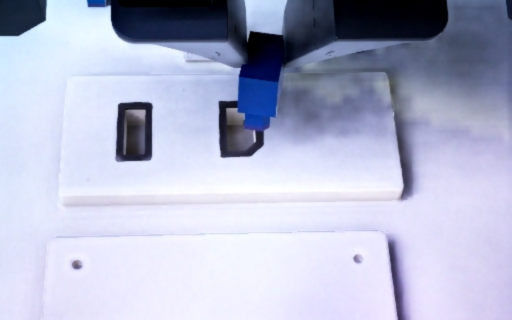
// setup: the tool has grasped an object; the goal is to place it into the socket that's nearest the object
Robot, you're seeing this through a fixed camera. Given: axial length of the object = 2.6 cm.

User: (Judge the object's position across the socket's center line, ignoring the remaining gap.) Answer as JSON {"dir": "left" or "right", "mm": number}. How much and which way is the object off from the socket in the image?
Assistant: {"dir": "right", "mm": 6.2}

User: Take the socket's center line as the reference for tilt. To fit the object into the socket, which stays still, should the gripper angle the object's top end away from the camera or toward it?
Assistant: Angle the top end 8 degrees toward the camera.

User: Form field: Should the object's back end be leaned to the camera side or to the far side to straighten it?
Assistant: The back end should be leaned 8° to the camera side.

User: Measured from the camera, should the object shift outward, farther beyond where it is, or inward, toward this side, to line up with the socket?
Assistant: Outward

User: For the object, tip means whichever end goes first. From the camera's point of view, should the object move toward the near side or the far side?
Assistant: Toward the far side.

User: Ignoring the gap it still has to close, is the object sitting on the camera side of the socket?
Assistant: Yes
